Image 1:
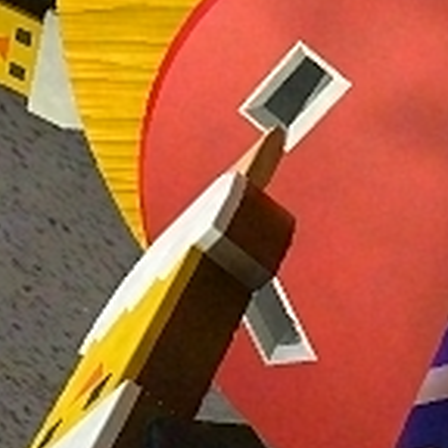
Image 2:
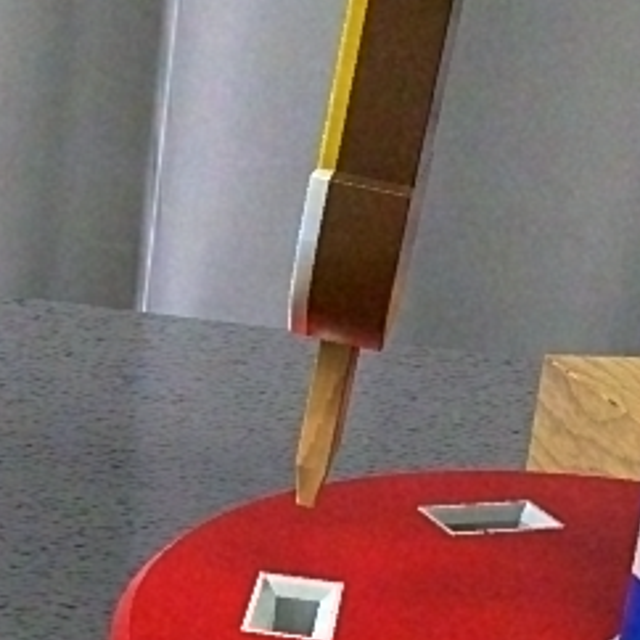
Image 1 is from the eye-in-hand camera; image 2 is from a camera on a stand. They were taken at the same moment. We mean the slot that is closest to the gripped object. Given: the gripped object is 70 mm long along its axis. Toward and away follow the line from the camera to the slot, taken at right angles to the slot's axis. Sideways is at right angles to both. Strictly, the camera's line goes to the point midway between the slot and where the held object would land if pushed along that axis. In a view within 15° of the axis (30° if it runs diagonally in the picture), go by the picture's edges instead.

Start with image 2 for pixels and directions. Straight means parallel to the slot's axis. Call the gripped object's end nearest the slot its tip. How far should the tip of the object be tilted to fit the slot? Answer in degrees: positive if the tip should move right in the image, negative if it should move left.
+4.7°
